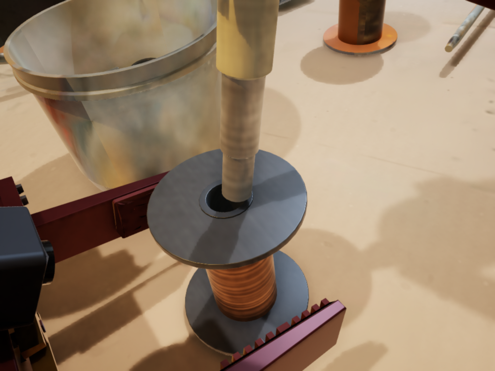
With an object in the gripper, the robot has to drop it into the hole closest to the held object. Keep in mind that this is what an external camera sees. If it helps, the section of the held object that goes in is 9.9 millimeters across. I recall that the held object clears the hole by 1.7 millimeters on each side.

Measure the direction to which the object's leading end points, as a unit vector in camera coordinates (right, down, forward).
[-0.06, 0.77, 0.63]

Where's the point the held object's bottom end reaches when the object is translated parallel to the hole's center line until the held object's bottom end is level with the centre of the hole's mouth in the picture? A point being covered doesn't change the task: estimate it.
(237, 200)

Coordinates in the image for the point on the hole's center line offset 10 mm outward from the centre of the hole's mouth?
(221, 175)

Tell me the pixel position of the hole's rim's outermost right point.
(245, 193)

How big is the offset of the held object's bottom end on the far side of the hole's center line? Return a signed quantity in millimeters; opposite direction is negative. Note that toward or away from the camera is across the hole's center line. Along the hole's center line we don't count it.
-2.8

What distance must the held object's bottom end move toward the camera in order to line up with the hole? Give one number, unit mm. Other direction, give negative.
-2.8

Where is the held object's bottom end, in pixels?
(236, 194)

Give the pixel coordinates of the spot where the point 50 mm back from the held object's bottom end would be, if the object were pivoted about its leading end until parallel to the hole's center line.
(210, 56)

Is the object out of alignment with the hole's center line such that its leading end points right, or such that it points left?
left

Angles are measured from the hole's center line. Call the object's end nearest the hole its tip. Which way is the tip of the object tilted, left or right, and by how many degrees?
Left, 10.6 degrees

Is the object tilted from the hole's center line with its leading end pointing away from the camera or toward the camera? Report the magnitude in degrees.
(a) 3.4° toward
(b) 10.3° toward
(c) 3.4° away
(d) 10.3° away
a

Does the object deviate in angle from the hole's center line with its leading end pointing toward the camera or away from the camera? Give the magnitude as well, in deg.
toward, 3.4°

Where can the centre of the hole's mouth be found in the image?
(225, 197)

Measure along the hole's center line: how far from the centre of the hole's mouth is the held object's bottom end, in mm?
3.1 mm

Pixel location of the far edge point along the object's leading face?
(234, 184)

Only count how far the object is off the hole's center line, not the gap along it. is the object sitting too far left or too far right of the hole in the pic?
too far right

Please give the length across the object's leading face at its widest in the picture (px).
30 px

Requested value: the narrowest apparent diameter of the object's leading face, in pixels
19 px
